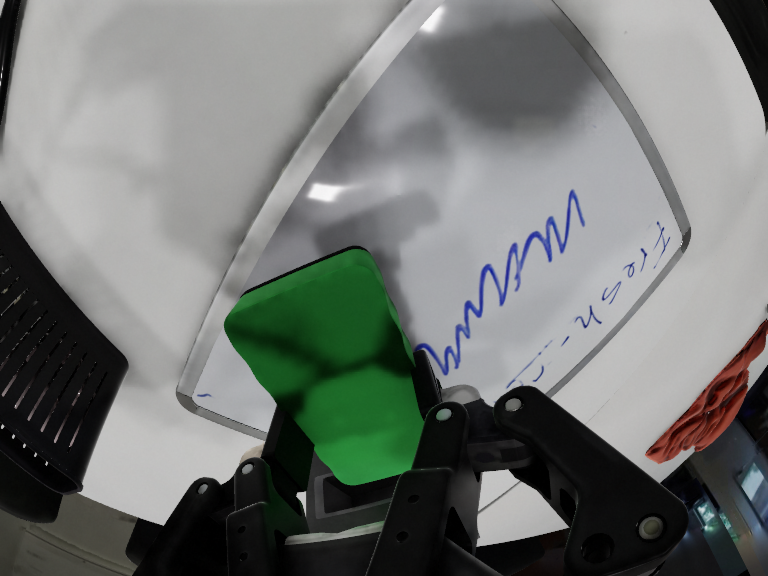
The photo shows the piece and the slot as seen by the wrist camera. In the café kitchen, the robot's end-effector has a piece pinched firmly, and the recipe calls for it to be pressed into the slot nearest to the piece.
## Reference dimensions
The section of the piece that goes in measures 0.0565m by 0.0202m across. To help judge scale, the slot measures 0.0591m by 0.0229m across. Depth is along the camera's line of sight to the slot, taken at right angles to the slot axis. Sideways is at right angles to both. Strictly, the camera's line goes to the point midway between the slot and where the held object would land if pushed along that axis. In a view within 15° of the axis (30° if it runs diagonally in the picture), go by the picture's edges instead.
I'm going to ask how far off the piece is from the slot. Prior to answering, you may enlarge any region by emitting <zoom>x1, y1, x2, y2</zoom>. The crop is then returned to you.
<zoom>140, 160, 550, 570</zoom>
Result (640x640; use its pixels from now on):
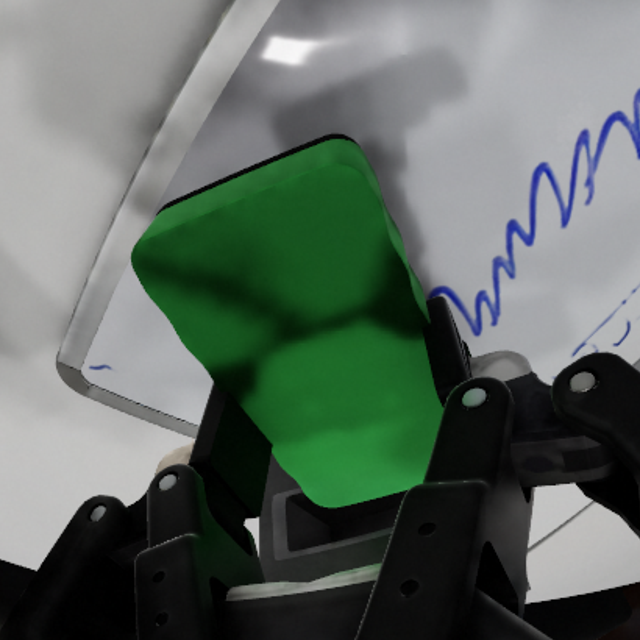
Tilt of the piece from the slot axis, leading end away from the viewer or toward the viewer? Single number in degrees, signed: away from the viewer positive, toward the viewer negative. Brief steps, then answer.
Leading end at [401, 468]
50 mm back along its center line: [335, 365]
If it were straight, that would be at [325, 388]
The difference has a component of 10.6 px away from the viewer
At about 2.76 px/mm, that's 10.6 / 2.76 = 3.8 mm
Its tail end leans asin(3.8 / 50) = 4° that way, so its leading end points toward the viewer
So: -4
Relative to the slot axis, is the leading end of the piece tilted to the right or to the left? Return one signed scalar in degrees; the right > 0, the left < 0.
-8
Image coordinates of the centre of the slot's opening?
[360, 504]
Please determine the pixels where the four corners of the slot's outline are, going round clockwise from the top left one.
[285, 496], [436, 450], [450, 508], [287, 552]
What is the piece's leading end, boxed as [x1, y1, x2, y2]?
[329, 421, 482, 512]
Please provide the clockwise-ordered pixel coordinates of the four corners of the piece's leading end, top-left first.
[329, 464], [469, 421], [482, 468], [330, 512]
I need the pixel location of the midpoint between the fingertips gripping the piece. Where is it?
[338, 356]
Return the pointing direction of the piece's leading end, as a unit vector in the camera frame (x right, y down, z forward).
[0.36, 0.84, 0.41]
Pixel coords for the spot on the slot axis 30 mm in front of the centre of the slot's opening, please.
[316, 469]
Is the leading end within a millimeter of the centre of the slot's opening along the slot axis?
No
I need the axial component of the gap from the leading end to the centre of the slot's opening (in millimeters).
9.9
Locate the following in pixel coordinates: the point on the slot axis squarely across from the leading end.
[347, 494]
